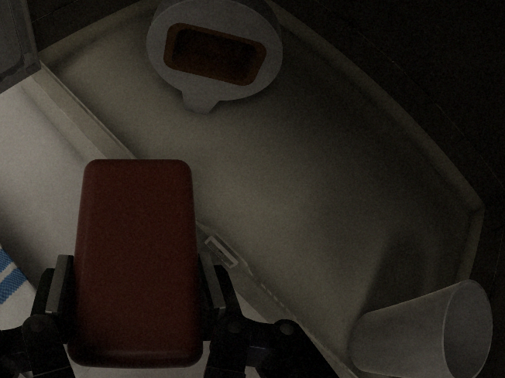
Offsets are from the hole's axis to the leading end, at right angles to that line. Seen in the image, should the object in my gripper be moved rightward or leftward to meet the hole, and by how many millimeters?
Rightward, 30.2 mm
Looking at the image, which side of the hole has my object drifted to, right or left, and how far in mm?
Left, 30.2 mm
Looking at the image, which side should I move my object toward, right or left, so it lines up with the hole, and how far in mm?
Right, 30.2 mm
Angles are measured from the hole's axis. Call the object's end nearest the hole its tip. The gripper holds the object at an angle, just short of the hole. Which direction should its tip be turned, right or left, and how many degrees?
Right, 13 degrees
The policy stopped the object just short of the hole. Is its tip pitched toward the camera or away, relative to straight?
Its tip is pitched away from the camera.
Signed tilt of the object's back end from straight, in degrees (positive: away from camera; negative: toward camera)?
-7°
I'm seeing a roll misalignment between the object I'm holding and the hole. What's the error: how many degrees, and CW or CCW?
4° CCW
